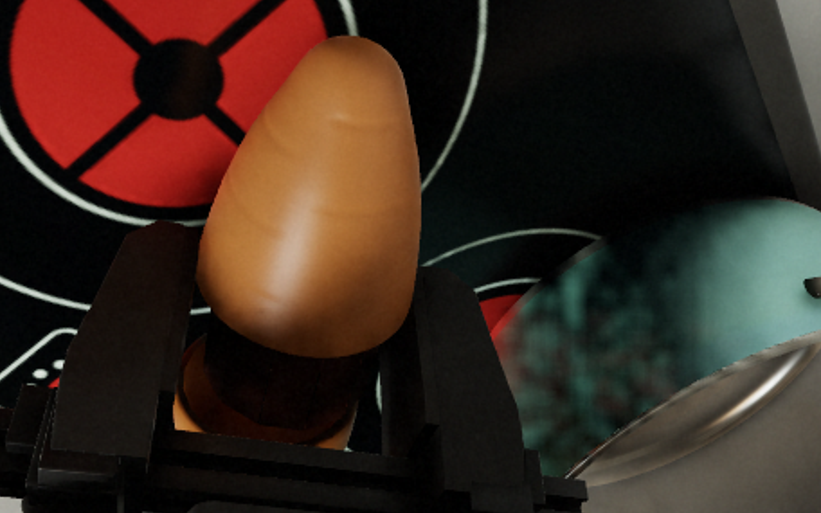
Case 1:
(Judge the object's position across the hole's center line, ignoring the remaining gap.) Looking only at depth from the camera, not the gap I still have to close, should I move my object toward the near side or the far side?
Toward the far side.
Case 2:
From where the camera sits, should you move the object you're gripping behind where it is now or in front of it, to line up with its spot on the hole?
Behind
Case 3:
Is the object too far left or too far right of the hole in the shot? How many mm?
Right, 3.1 mm
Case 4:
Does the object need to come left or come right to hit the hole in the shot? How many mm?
Left, 3.1 mm
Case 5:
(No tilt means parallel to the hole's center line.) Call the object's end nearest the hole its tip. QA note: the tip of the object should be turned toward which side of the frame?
Right
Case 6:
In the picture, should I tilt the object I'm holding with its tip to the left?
No
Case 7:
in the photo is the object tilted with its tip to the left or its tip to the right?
left
